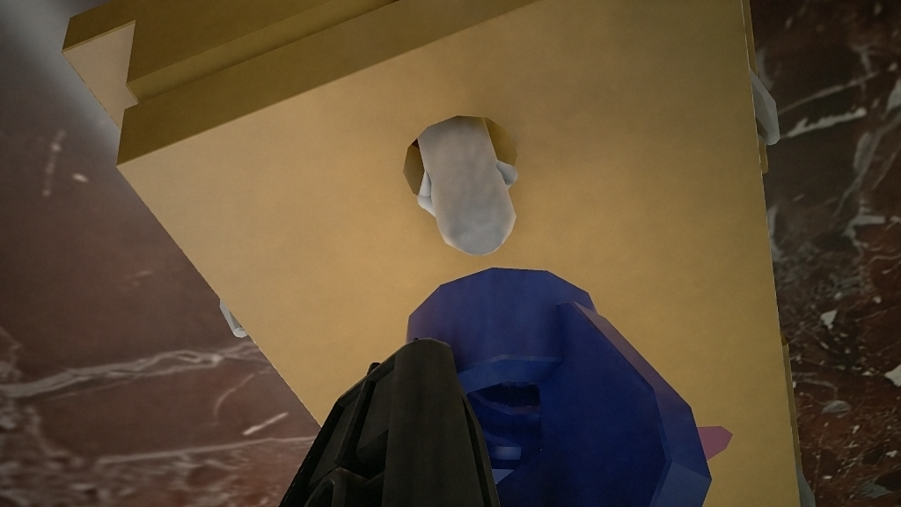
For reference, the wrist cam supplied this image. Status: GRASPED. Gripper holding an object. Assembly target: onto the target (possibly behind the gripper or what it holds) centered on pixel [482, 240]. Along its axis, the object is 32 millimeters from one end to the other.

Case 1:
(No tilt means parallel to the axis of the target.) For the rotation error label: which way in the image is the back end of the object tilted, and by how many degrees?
Left, 7°
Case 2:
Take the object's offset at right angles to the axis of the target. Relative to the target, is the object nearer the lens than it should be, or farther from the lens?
Farther
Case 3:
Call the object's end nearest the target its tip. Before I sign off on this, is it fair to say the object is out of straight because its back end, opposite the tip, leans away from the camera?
No
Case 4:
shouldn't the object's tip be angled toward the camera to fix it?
yes
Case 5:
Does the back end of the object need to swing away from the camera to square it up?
Yes
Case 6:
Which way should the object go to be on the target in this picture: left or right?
right
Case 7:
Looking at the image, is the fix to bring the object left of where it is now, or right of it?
The fix is to bring it right.
